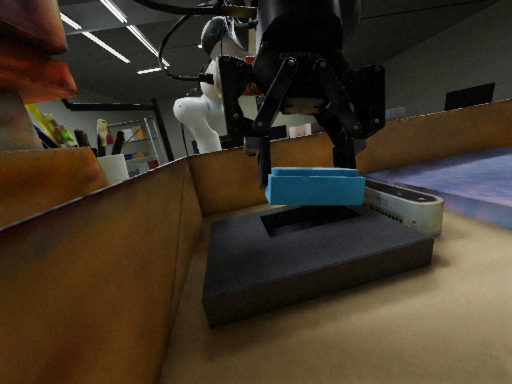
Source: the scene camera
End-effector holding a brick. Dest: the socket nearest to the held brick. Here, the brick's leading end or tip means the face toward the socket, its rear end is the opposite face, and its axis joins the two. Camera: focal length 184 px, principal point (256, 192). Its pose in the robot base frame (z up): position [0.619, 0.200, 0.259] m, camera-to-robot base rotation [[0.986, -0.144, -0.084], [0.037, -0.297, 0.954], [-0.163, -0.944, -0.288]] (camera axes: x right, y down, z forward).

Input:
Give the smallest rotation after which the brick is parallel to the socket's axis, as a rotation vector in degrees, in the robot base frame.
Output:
[7, -10, 0]
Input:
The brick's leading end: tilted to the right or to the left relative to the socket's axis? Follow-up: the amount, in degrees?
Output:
8° left
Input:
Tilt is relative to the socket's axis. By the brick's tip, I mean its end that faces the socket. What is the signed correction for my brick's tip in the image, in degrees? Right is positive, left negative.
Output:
8°
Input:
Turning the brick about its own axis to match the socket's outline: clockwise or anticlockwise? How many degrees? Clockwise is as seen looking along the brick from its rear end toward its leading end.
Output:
7° anticlockwise
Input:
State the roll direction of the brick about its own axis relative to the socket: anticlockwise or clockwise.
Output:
clockwise
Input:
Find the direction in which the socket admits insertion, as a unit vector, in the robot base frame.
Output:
[0.00, 0.00, -1.00]
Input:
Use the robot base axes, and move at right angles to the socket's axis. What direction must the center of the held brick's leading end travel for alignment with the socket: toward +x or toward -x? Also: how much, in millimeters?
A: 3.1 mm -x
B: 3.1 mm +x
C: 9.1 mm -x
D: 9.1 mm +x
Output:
A
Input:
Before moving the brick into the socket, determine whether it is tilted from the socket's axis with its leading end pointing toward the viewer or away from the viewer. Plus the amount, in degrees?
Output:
8° toward
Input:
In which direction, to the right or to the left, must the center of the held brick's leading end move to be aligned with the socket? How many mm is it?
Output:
3.1 mm left
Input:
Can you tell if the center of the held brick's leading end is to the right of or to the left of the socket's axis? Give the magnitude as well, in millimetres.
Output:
3.1 mm right
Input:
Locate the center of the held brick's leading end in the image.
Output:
(309, 199)
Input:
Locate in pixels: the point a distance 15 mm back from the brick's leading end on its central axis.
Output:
(310, 180)
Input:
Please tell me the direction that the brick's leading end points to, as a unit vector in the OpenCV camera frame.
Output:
[-0.01, 0.98, 0.19]
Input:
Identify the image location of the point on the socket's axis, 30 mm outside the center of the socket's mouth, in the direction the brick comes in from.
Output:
(302, 179)
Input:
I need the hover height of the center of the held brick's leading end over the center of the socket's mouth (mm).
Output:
13.5
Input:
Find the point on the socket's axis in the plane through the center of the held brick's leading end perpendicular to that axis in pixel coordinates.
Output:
(304, 200)
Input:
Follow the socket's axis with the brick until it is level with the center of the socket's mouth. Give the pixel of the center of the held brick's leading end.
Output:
(310, 215)
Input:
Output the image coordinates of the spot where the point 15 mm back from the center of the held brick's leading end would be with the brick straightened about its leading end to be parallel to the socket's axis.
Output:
(307, 180)
